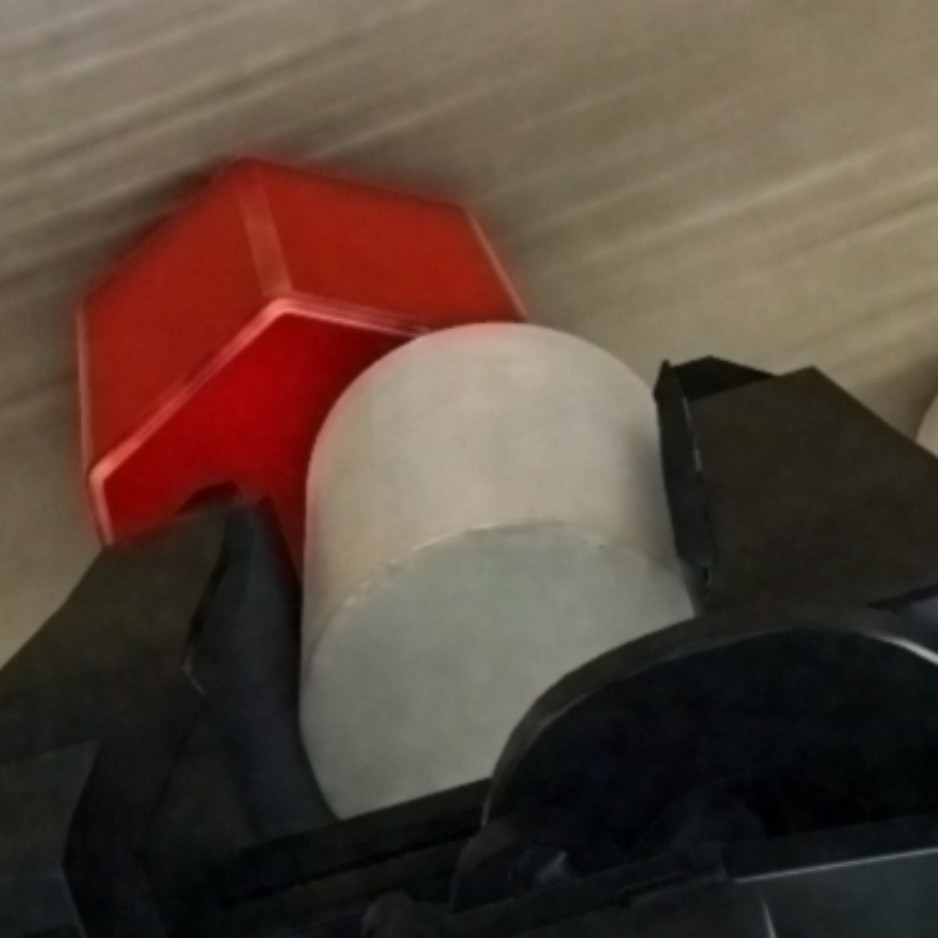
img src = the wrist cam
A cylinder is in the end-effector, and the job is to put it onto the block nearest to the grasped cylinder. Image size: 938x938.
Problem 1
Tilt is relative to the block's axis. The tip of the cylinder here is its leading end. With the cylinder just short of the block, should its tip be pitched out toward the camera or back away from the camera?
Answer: Back away from the camera
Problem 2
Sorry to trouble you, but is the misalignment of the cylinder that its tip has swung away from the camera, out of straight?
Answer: No
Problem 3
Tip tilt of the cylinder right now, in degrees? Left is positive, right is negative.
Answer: -8.6°
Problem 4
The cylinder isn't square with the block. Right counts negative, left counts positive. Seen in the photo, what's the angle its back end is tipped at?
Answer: 8.6°
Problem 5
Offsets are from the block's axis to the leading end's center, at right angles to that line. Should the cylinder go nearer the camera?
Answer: No
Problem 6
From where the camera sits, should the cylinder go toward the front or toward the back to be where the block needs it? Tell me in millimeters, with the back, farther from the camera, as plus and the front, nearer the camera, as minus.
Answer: +2.3 mm
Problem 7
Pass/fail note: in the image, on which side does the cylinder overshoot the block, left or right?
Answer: Right
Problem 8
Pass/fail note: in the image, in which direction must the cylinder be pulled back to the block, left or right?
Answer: Left
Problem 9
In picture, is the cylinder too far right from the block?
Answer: Yes
